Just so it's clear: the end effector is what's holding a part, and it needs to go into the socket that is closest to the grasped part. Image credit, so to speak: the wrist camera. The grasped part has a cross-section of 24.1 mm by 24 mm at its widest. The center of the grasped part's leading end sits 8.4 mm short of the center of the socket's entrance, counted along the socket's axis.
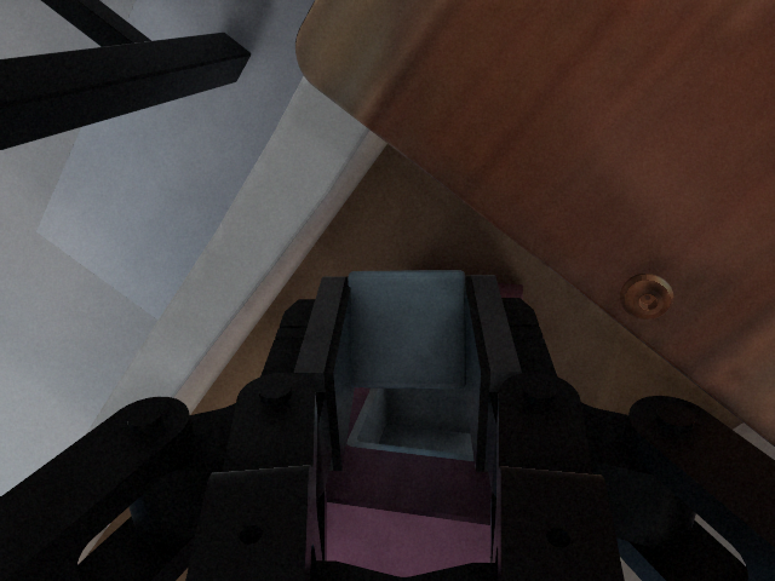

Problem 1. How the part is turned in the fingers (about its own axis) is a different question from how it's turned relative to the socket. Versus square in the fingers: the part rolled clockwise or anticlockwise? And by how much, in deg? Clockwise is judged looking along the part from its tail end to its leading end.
4° clockwise

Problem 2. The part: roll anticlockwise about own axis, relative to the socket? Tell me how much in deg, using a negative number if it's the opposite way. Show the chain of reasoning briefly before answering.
Across its leading end, its midline runs from [357, 379] to [465, 380]
Matched to the socket, that would run from [359, 377] to [465, 381]
So it's rolled about 7° anticlockwise
So: 7

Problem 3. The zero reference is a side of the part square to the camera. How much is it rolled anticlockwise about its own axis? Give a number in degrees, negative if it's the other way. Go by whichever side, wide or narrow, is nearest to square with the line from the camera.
-4

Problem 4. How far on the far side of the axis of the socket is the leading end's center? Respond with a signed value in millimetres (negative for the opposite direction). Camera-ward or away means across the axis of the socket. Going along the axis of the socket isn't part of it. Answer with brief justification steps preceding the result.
Leading end at [411, 379], socket at [424, 412]
Gap along the axis ≈ 8.4 mm
Pushed straight in, it lands at [411, 410]
Its miss has a component of 1.6 px further from the camera
Scale that way ≈ 2.63 px/mm
Offset = 1.6 / 2.63 = 0.6 mm
So: 0.6

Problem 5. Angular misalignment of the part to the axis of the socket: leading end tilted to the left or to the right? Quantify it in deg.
1° left

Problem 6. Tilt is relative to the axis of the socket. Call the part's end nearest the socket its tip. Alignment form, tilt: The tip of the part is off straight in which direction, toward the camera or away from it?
The tip is off straight by 24° toward the camera.

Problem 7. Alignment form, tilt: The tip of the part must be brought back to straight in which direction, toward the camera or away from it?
The tip must be brought back 24° away from the camera.
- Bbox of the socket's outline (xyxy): [355, 376, 486, 455]
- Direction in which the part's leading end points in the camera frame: [0.01, 1.00, 0.02]
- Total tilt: 24°
